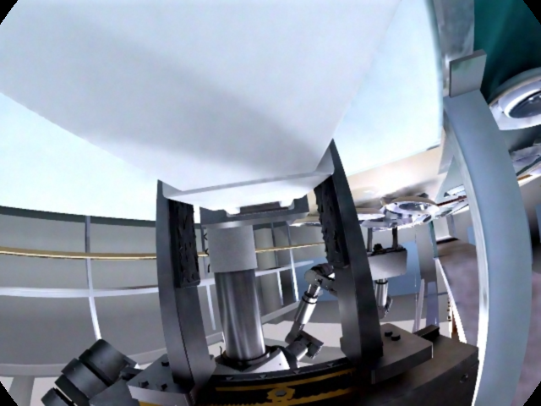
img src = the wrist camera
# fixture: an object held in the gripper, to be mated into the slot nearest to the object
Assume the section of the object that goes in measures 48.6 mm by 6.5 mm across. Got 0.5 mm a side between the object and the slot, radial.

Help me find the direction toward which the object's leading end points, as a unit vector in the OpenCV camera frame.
[0.01, 0.16, 0.99]
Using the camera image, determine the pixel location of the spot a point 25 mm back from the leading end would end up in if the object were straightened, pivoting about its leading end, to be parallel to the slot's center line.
(256, 198)
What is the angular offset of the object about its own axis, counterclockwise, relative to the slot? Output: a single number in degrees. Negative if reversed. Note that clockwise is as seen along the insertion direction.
2
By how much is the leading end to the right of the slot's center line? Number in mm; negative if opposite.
0
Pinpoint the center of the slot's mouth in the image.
(260, 208)
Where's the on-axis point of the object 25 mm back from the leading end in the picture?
(257, 200)
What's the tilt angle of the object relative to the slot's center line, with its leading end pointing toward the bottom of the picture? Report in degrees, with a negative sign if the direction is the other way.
-4
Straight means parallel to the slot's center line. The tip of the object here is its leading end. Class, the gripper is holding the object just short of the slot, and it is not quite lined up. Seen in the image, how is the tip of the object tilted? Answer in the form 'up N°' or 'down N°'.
up 4°
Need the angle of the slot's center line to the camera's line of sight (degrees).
13
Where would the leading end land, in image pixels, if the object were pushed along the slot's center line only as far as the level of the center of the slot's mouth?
(260, 208)
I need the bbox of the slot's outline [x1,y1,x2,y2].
[229, 199, 291, 216]
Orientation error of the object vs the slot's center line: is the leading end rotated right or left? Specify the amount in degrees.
1° left
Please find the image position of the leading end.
(259, 206)
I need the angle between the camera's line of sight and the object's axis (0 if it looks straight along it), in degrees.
9
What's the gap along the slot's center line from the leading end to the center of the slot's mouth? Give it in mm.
Can't tell exactly when looking along the axis: about 0 to 11 mm. A look from the side would settle it.
